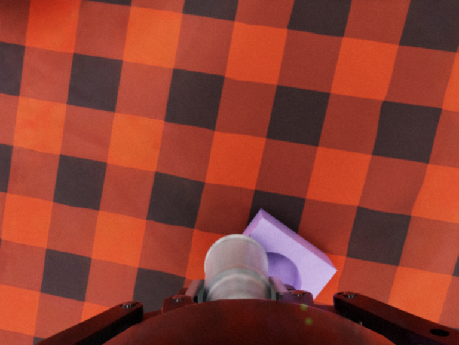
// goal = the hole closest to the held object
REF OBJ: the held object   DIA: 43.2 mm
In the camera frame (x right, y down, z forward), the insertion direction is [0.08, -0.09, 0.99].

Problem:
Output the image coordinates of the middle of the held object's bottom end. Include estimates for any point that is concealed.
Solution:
(236, 264)
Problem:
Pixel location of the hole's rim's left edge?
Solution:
(238, 282)
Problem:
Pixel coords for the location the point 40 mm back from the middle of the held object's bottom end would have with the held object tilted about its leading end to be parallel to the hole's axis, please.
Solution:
(232, 294)
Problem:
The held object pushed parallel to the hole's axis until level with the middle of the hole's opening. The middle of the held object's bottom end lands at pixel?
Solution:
(236, 261)
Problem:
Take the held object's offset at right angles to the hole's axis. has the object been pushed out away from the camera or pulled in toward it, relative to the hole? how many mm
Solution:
pulled in toward the camera, 15.3 mm
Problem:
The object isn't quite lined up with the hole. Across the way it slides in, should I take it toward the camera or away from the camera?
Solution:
away
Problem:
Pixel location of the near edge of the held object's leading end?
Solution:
(235, 233)
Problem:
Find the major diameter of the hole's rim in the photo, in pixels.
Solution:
63 px
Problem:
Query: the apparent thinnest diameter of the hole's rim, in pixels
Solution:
60 px
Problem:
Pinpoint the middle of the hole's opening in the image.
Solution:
(269, 282)
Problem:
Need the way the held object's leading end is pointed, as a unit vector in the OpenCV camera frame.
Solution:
[0.00, -0.09, 1.00]
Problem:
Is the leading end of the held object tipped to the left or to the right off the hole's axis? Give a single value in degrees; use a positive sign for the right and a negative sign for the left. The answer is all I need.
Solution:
-4
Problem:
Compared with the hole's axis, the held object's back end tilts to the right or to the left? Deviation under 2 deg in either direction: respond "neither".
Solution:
right
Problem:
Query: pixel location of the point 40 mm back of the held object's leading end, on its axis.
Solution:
(237, 295)
